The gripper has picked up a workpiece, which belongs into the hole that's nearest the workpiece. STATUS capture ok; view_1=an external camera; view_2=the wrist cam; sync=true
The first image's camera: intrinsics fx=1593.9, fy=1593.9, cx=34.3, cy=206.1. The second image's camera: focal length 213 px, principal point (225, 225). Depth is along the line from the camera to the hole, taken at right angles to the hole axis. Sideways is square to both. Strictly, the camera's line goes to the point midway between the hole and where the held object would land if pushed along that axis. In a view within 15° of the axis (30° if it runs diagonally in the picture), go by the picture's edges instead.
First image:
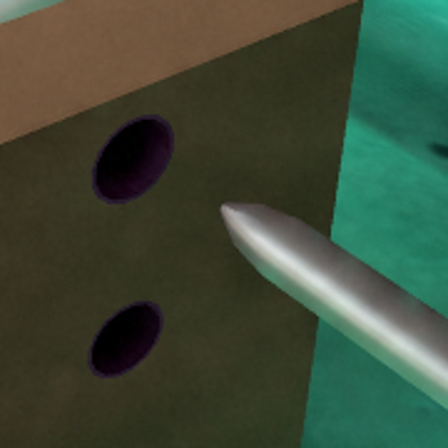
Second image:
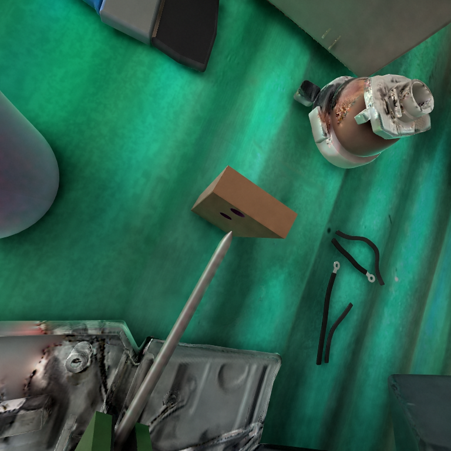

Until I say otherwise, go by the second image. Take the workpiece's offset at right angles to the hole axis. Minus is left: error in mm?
2.3 mm
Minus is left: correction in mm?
-2.3 mm
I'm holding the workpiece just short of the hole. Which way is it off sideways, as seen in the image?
Right.
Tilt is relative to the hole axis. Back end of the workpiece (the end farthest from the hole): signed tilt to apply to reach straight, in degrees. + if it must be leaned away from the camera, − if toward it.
5.4°
